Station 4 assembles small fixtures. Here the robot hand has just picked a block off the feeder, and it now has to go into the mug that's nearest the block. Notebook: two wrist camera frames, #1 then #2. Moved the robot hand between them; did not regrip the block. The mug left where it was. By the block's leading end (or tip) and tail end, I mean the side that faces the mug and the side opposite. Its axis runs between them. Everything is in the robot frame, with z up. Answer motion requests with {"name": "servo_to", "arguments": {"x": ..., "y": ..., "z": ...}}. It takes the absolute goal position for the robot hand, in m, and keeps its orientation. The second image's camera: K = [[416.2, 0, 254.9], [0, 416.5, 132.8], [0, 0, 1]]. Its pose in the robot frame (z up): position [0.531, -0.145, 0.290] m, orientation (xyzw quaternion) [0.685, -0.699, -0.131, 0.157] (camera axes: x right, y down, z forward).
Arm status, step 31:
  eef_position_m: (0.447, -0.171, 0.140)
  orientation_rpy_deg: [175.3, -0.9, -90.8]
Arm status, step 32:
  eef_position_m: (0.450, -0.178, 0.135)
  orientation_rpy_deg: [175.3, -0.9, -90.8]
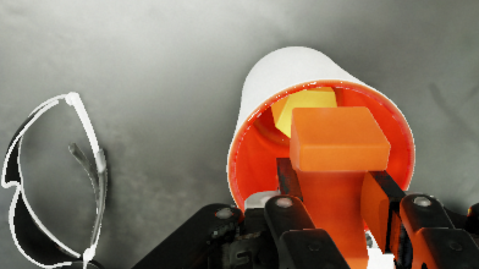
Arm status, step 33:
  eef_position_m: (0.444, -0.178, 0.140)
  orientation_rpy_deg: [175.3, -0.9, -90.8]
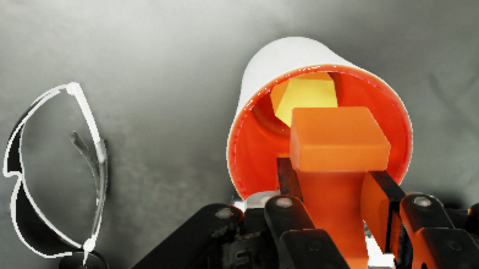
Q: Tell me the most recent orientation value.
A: [175.3, -0.9, -90.8]

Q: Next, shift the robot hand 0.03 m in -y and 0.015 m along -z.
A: {"name": "servo_to", "arguments": {"x": 0.444, "y": -0.208, "z": 0.125}}
